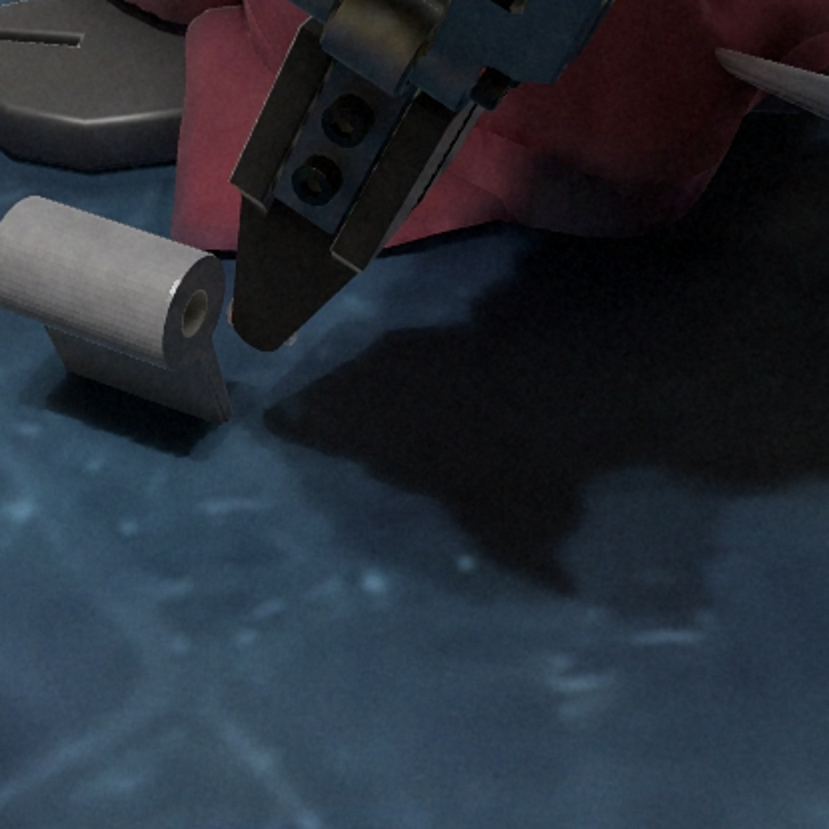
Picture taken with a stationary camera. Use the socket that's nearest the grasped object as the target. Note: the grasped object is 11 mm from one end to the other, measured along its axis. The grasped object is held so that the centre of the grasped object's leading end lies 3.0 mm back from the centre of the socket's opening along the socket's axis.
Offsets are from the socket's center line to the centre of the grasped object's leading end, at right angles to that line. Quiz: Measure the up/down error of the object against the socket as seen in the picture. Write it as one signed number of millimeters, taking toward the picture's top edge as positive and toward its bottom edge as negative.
+3.4 mm
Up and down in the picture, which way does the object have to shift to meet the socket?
Down
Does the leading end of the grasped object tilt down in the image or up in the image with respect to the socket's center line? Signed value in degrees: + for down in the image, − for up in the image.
-12
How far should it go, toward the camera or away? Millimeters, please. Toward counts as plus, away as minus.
+4.1 mm
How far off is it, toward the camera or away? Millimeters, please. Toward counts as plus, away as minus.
-4.1 mm
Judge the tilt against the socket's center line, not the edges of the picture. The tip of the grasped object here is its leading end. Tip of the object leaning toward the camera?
Yes
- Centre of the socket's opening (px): (194, 313)
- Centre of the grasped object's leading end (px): (232, 301)
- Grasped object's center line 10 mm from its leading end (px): (290, 336)
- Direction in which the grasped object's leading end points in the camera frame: [-0.84, -0.50, 0.20]
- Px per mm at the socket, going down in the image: 7.1
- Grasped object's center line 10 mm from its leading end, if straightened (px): (293, 322)
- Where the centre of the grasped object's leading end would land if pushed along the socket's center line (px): (213, 295)
